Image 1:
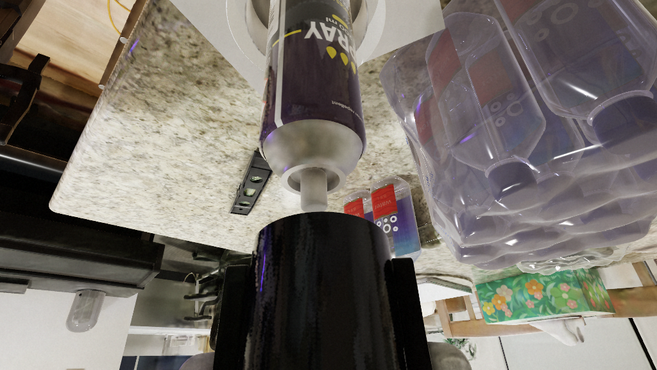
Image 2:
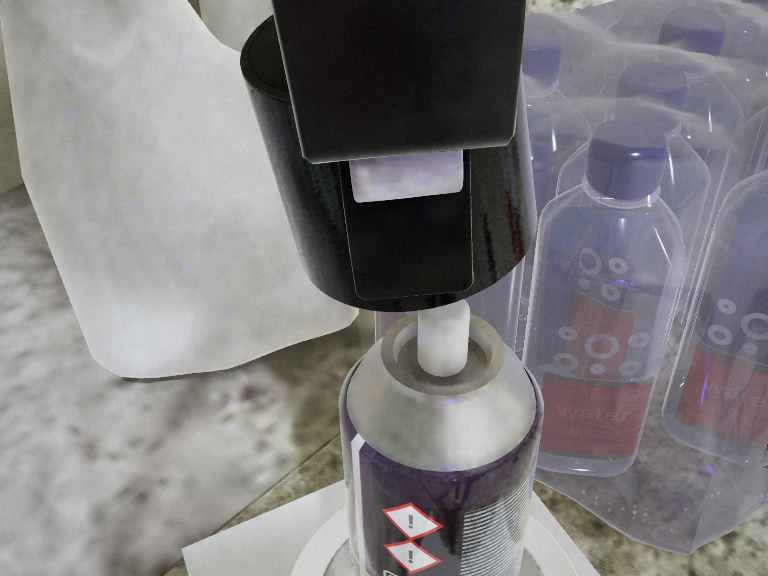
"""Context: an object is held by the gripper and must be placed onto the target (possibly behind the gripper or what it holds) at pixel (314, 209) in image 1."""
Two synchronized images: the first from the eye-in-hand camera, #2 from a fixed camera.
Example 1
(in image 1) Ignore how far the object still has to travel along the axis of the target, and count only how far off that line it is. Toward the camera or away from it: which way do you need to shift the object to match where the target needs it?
Away
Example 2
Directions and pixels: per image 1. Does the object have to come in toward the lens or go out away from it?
out
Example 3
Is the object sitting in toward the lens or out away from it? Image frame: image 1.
in
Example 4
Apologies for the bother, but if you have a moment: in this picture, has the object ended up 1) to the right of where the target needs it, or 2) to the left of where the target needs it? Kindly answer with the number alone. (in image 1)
1
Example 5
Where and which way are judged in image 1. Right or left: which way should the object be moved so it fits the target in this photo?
left
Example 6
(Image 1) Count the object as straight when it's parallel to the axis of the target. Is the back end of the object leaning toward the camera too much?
Yes
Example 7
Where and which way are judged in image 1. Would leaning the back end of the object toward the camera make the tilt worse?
Yes
